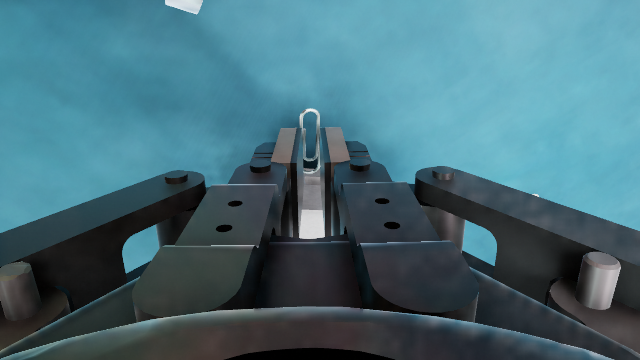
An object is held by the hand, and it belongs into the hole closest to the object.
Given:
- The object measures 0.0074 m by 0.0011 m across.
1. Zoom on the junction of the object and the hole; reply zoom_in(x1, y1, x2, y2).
zoom_in(260, 90, 380, 210)
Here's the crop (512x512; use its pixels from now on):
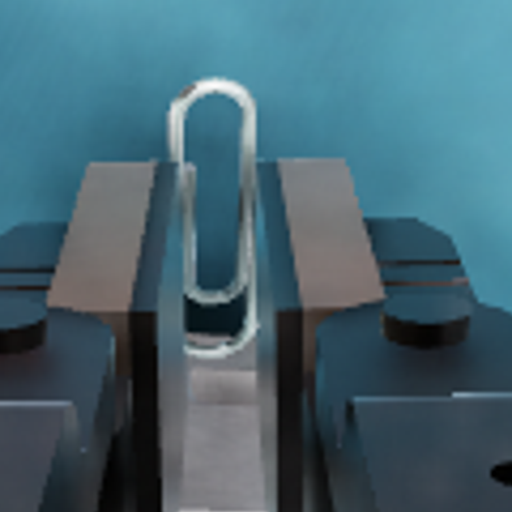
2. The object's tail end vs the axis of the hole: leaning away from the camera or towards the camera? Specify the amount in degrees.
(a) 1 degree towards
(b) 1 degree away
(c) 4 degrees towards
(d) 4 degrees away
d
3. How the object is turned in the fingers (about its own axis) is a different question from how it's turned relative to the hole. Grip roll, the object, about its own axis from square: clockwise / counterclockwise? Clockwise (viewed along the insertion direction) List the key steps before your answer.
Across its leading end, its midline runs from (176, 358) to (247, 353)
Square in the fingers, that would run from (176, 355) to (247, 356)
So it's rolled about 8° counterclockwise
Final answer: Counterclockwise
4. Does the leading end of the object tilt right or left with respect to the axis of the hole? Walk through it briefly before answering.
Leading end at (212, 355)
20 mm back along its center line: (218, 165)
If it were straight, that would be at (271, 194)
The difference has a component of 61.1 px left
At about 13.35 px/mm, that's 61.1 / 13.35 = 4.6 mm
Its tail end leans asin(4.6 / 20) = 13° that way, so its leading end points right
Final answer: Right
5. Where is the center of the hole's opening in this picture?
(247, 387)
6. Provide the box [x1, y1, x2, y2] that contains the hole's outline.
[189, 368, 304, 406]
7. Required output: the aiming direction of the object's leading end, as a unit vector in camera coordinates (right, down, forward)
[-0.04, 0.71, 0.71]
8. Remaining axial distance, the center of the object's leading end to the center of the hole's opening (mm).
3.0 mm
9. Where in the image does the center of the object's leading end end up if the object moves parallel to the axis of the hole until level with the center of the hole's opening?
(203, 377)
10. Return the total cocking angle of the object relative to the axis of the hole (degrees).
14 degrees
